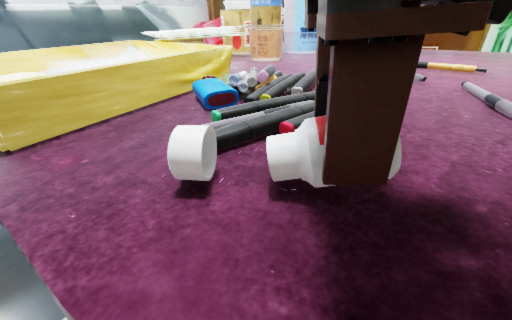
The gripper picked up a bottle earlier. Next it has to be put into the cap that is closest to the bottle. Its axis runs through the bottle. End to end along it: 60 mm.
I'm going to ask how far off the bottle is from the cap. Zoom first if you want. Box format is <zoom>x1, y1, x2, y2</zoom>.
<zoom>140, 60, 320, 240</zoom>
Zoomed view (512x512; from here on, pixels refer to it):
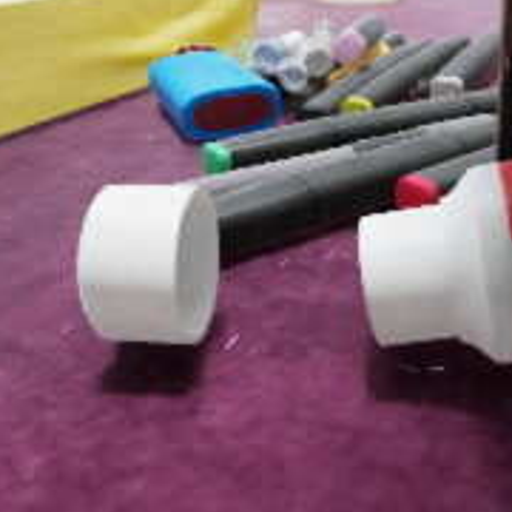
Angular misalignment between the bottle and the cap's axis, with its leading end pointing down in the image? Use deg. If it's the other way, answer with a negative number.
11
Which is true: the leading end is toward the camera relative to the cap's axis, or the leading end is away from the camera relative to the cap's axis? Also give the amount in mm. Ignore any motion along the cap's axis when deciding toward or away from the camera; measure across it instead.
Away, 0.7 mm
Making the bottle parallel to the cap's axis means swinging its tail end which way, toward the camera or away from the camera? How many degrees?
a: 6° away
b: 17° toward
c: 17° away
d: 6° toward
a
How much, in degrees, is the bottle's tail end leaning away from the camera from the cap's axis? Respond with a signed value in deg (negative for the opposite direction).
-6
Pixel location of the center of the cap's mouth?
(198, 265)
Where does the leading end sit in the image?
(373, 281)
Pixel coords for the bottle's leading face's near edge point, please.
(362, 282)
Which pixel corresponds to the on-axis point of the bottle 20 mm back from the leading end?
(479, 265)
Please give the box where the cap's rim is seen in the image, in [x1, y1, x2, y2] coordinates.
[176, 194, 217, 336]
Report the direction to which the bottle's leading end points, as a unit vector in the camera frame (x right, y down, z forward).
[-0.97, 0.14, 0.21]
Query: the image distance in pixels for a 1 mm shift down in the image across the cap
5.1
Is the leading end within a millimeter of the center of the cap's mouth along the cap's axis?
No
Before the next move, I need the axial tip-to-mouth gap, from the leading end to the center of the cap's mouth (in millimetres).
33.9 mm
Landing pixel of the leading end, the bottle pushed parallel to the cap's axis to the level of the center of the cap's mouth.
(199, 273)
